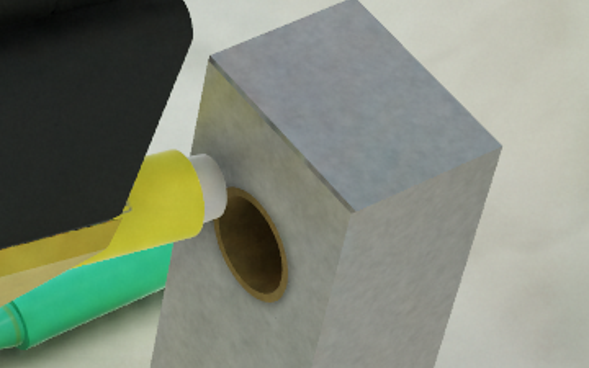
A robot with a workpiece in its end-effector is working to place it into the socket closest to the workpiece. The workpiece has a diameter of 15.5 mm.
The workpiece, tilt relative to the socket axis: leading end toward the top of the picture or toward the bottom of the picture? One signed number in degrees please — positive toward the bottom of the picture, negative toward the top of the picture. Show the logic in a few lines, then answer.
Leading end at (212, 185)
10 mm back along its center line: (160, 198)
If it were straight, that would be at (164, 205)
The difference has a component of 8.2 px toward the top of the picture
At about 5.86 px/mm, that's 8.2 / 5.86 = 1.4 mm
Its tail end leans asin(1.4 / 10) = 8° that way, so its leading end points toward the bottom of the picture
Answer: 8

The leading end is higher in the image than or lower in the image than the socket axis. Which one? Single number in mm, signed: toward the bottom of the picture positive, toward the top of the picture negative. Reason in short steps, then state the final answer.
Leading end at (212, 185), socket at (250, 244)
Gap along the axis ≈ 2.1 mm
Pushed straight in, it lands at (222, 181)
Its miss has a component of 69.7 px toward the top of the picture
Scale that way ≈ 5.8 px/mm
Offset = 69.7 / 5.8 = 12.0 mm
Answer: -12.0

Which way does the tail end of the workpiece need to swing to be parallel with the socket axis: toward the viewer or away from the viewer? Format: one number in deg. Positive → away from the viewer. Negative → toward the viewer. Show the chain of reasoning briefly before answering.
If it were straight, the workpiece would be seen about 61° from end-on
It's seen about 65° from end-on
Its tail end leans 65 - 61 = 4° away from the viewer, so its leading end points toward the viewer
Answer: -4

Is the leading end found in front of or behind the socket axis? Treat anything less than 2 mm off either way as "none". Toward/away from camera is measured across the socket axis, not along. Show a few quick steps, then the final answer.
Leading end at (212, 185), socket at (250, 244)
Gap along the axis ≈ 2.1 mm
Pushed straight in, it lands at (222, 181)
Its miss has a component of 0.1 px away from the viewer
Scale that way ≈ 2.83 px/mm
Offset = 0.1 / 2.83 = 0.0 mm
Answer: none
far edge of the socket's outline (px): (226, 254)
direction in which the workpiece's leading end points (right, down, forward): [0.89, -0.24, 0.38]
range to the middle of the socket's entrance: 47.5 cm
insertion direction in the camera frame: [0.83, -0.37, 0.43]
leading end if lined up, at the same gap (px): (240, 249)
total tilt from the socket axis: 9°
